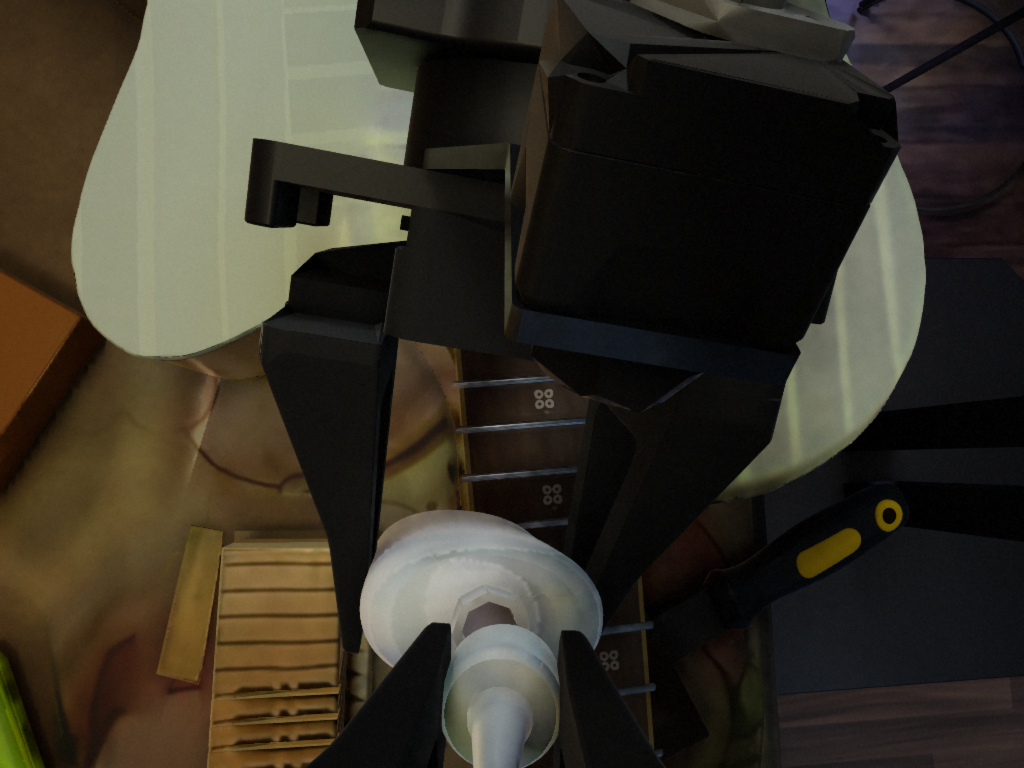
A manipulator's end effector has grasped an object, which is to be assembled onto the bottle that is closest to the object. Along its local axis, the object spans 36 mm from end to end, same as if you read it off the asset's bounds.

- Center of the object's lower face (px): x=503, y=681
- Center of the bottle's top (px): x=490, y=631
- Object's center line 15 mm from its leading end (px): x=499, y=726
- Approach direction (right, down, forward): [-0.13, 0.10, 0.99]
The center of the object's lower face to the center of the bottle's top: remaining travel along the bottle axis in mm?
Can't tell exactly from nearly end-on: about 4 to 18 mm. A look from the side would settle it.
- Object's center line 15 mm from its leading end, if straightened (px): x=517, y=715
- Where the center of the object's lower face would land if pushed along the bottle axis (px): x=493, y=657
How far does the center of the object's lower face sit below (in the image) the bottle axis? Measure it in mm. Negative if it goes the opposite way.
+4.1
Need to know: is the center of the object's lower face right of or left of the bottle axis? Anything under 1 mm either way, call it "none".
none
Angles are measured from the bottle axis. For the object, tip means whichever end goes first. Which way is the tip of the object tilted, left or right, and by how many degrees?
Right, 9 degrees
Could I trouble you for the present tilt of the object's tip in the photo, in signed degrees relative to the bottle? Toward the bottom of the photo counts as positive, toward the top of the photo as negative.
-5°
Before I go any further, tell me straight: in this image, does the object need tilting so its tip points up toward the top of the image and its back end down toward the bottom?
No
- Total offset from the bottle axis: 4.1 mm
